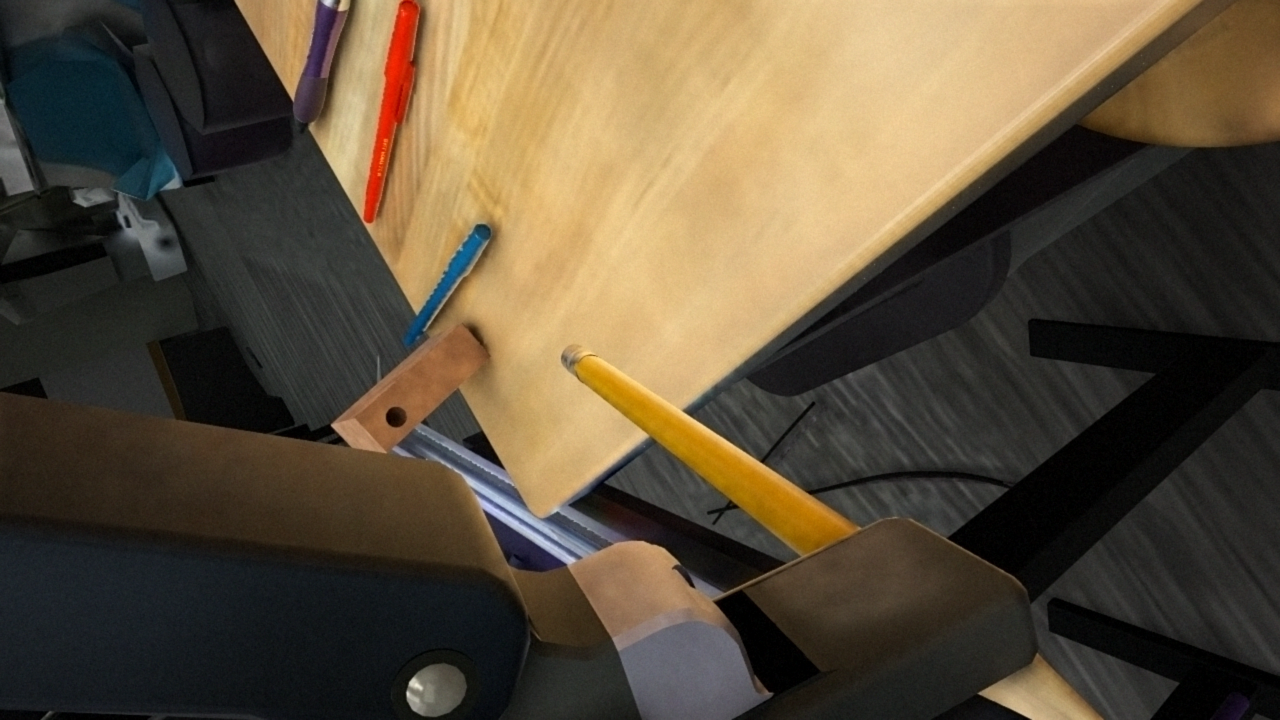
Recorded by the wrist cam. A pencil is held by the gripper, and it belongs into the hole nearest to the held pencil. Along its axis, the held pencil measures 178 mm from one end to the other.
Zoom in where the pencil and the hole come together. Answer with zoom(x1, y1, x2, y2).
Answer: zoom(360, 240, 710, 590)
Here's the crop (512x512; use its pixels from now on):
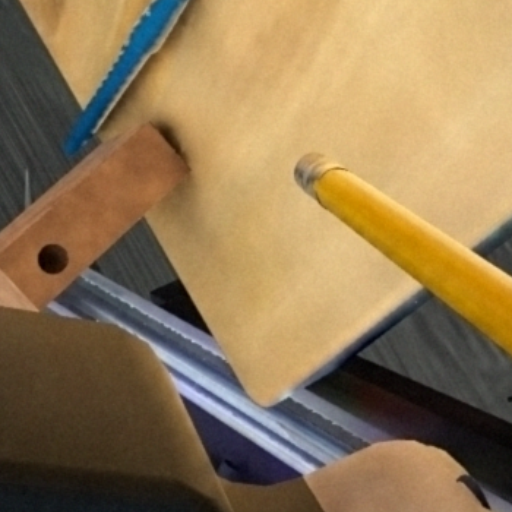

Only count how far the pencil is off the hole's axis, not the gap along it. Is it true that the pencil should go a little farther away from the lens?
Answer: Yes

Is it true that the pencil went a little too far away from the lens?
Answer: No

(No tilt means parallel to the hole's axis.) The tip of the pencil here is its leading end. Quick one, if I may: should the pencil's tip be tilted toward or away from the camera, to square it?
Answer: Toward

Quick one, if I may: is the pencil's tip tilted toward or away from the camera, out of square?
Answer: Away

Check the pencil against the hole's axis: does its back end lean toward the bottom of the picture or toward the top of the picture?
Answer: Down

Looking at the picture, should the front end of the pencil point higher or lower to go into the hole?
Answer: lower
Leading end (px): [314, 172]
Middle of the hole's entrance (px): [53, 259]
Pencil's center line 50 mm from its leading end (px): [401, 235]
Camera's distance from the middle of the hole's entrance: 40.2 cm
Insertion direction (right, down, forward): [-0.52, 0.12, 0.85]
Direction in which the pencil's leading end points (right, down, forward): [-0.33, -0.19, 0.93]
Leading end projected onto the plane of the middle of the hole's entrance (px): [45, 246]
